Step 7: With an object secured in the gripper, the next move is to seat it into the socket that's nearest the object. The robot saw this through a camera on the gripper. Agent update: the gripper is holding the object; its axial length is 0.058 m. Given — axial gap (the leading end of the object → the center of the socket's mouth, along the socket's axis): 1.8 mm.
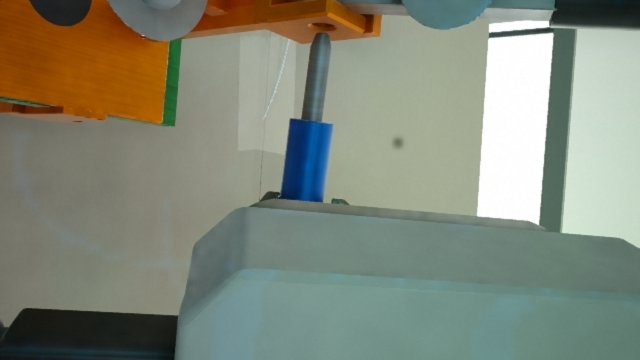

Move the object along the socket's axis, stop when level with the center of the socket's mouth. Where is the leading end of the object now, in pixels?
(323, 26)
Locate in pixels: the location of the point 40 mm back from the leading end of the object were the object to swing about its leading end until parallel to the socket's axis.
(310, 176)
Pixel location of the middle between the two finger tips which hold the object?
(299, 199)
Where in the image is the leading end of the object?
(322, 33)
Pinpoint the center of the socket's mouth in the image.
(322, 26)
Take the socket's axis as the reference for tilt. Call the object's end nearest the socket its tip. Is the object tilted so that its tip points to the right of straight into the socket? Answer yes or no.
yes
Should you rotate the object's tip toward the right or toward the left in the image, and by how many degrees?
Toward the left, 2°
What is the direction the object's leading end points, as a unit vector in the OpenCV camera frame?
[0.13, -0.98, -0.12]
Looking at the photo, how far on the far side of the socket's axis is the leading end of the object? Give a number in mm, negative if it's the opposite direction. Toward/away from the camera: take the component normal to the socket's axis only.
0.3
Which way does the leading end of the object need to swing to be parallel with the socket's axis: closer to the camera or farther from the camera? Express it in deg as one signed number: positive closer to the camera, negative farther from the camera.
-7
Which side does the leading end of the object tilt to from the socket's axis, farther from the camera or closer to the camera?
closer
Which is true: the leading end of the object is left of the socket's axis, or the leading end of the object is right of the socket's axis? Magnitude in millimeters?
right, 0.2 mm
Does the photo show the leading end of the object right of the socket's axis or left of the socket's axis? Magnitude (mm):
right, 0.2 mm
